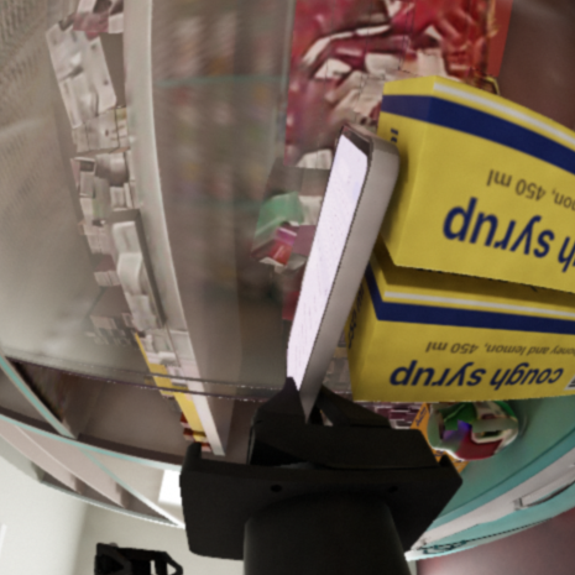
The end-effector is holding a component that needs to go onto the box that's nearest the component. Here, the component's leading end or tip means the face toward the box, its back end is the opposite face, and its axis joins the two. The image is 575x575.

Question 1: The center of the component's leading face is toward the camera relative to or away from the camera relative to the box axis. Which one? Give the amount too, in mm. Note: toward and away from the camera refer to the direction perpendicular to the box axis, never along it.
Unclear from this view: probably between 0 mm and 14 mm away. I'd look again from closer, or from another side.
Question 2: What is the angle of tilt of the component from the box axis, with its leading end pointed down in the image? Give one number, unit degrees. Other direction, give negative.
4
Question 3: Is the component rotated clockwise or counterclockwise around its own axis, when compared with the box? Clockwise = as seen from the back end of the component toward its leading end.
clockwise
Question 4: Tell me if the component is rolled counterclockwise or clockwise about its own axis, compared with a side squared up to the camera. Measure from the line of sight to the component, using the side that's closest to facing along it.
clockwise
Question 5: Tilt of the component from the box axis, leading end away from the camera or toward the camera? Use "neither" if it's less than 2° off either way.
away
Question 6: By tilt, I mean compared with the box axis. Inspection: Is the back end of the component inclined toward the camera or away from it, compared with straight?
The back end is inclined 6° toward the camera.
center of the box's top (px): (357, 305)
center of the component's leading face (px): (332, 292)
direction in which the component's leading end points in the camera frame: [0.98, 0.14, 0.15]
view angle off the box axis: 78°
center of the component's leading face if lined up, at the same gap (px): (333, 303)
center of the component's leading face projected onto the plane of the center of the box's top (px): (355, 294)
